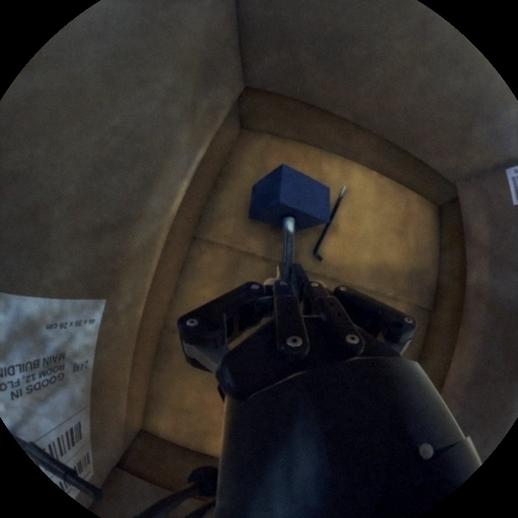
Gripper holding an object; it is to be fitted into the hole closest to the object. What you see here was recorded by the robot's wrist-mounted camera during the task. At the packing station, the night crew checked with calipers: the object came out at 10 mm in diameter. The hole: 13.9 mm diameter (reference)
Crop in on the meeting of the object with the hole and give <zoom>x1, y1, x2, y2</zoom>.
<zoom>230, 180, 330, 280</zoom>
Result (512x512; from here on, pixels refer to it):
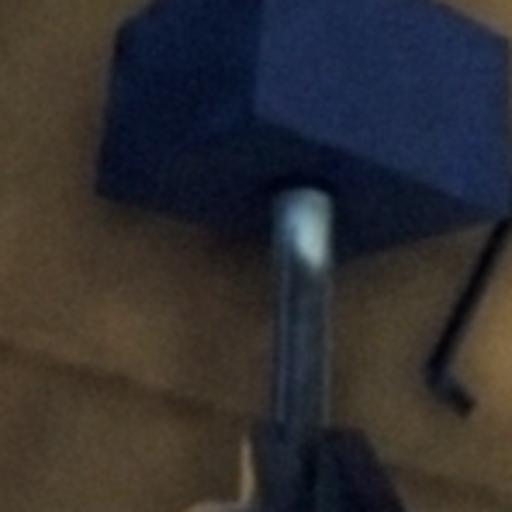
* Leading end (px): (302, 198)
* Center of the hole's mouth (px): (304, 189)
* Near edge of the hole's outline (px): (305, 174)
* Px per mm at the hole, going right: 5.7
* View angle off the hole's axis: 69°
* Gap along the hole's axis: 1 mm
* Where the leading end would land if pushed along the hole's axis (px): (303, 192)
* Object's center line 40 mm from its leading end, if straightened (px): (283, 421)
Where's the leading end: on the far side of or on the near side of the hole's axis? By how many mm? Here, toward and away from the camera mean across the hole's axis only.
Far side, 2 mm
